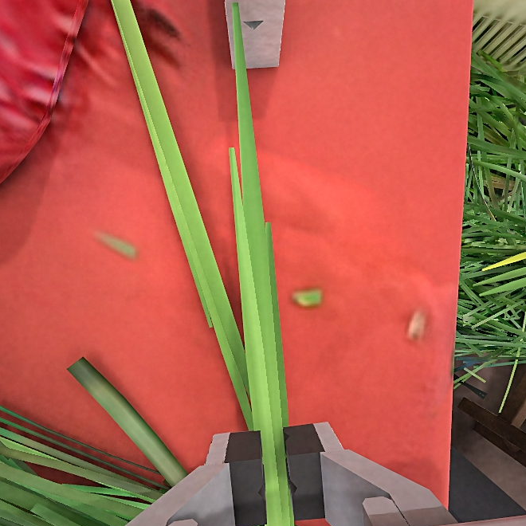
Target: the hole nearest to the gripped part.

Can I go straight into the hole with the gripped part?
Not yet. Tilt the gripped part's tail end 5 degrees farther from the camera, pivoting on its leading end. Shift the gripped part 5 mm right and 8 mm farther from the camera. Then guide it straight in.

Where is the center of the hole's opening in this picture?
(253, 25)

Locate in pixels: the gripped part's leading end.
(235, 3)

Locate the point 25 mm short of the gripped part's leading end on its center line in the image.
(242, 91)

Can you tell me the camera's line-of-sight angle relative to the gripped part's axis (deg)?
43

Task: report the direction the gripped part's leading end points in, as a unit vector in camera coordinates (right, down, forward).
[-0.08, -1.00, -0.04]

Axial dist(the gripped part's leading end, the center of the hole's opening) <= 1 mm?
Yes

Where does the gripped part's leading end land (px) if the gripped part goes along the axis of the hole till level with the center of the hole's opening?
(234, 1)

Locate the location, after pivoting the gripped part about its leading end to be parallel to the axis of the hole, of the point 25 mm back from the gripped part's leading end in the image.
(243, 96)
